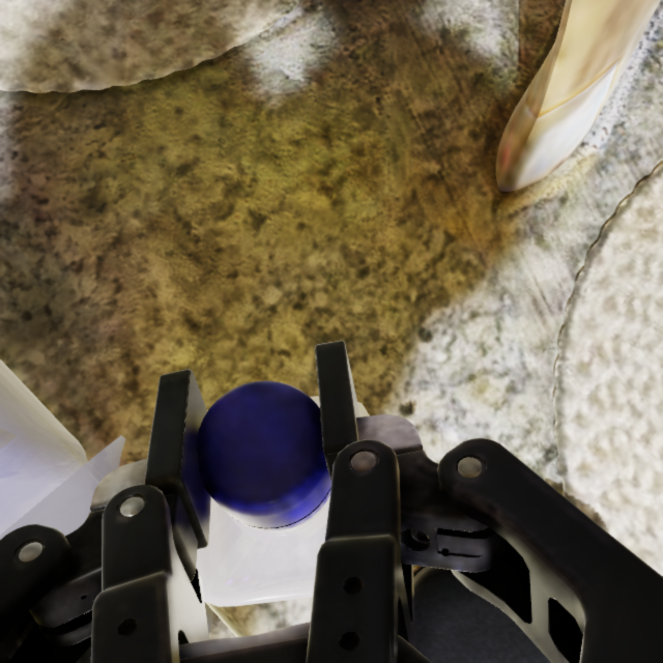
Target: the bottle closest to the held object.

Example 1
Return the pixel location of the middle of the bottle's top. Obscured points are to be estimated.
(280, 474)

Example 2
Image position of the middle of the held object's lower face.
(275, 464)

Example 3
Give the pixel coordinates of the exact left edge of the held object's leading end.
(211, 467)

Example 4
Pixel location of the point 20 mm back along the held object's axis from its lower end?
(258, 442)

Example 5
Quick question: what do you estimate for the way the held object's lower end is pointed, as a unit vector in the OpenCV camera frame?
[0.11, 0.40, 0.91]

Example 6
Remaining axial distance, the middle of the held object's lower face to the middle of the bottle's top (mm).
Can't tell exactly when looking along the axis: about 0 to 14 mm. A look from the side would settle it.

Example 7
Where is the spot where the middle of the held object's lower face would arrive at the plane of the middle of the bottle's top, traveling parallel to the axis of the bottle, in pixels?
(275, 467)

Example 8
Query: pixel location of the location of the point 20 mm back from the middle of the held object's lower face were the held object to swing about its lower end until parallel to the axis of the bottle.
(273, 454)

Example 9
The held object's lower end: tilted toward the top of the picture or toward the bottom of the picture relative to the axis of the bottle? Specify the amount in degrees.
Down, 7.1°

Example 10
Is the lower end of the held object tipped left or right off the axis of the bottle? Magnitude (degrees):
Right, 9.4°

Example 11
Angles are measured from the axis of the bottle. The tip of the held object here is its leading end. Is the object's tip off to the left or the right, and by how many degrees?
The right, 9.4°

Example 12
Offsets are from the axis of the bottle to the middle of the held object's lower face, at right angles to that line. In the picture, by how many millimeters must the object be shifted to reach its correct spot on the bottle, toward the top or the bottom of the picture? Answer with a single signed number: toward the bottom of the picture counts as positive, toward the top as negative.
+2 mm

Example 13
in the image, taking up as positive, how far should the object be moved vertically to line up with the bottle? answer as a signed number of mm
-2 mm
